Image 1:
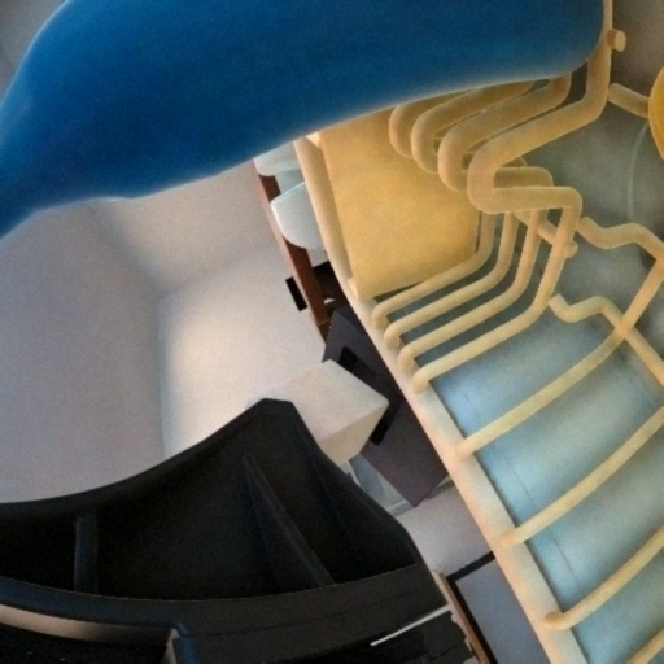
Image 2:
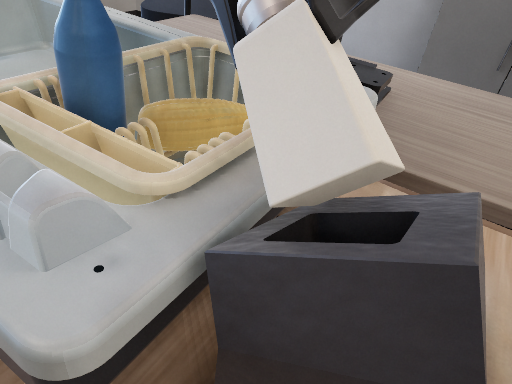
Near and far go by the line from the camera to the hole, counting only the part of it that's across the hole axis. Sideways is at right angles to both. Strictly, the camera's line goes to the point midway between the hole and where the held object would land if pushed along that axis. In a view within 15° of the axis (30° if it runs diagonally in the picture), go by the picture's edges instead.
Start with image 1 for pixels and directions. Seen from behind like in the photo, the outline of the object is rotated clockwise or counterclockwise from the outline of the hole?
counterclockwise
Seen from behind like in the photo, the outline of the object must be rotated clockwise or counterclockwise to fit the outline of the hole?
clockwise
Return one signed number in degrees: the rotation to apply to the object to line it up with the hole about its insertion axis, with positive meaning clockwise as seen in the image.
2
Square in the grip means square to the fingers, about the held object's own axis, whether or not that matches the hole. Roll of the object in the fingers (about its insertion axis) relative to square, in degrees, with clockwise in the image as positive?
-3°
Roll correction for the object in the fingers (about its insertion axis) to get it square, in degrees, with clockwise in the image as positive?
3°
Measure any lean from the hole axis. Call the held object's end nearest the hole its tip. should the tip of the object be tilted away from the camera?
no
